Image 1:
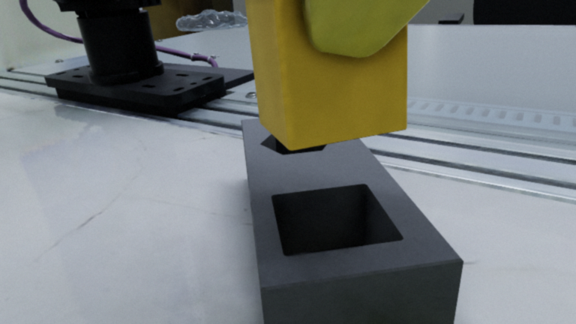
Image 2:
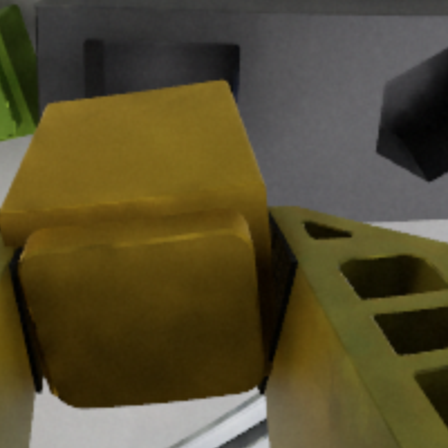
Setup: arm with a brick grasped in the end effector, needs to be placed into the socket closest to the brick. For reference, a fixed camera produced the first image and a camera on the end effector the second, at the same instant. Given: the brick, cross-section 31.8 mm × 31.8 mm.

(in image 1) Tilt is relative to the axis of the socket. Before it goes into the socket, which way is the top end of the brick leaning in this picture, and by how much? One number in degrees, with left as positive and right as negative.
2°
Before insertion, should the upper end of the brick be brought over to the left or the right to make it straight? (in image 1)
right
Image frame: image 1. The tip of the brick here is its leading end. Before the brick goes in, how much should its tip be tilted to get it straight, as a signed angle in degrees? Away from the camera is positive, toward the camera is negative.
+5°
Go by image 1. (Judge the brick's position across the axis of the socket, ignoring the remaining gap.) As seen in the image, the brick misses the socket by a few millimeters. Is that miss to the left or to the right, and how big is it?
To the left, 0.6 mm
